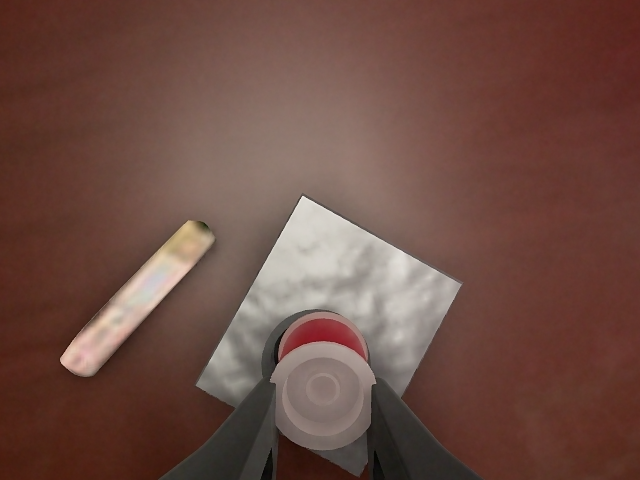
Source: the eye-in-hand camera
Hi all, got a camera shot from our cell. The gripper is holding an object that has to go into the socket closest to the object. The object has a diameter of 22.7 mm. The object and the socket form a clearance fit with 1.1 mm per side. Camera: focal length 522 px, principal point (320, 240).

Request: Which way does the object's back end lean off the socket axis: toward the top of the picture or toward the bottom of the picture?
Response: down

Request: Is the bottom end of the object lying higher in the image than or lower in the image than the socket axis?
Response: higher

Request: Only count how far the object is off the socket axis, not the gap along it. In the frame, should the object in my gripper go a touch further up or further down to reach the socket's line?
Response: down

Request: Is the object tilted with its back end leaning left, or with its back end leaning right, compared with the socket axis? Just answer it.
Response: left

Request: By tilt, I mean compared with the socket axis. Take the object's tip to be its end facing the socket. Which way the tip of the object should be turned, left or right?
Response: It should be turned to the left.
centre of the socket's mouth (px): (316, 364)
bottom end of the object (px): (323, 354)
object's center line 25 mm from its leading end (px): (322, 392)
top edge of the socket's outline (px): (316, 317)
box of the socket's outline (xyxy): [270, 318, 361, 410]
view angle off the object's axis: 18.0°
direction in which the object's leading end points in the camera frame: [0.01, -0.10, 1.00]
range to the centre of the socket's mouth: 14.5 cm
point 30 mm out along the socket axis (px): (319, 390)

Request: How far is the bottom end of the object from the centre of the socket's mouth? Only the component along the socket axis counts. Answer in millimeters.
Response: Can't tell exactly when looking along the axis: probably 0 to 14 mm. A side view would settle it.
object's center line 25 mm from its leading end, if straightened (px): (327, 375)
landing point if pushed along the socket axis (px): (322, 349)
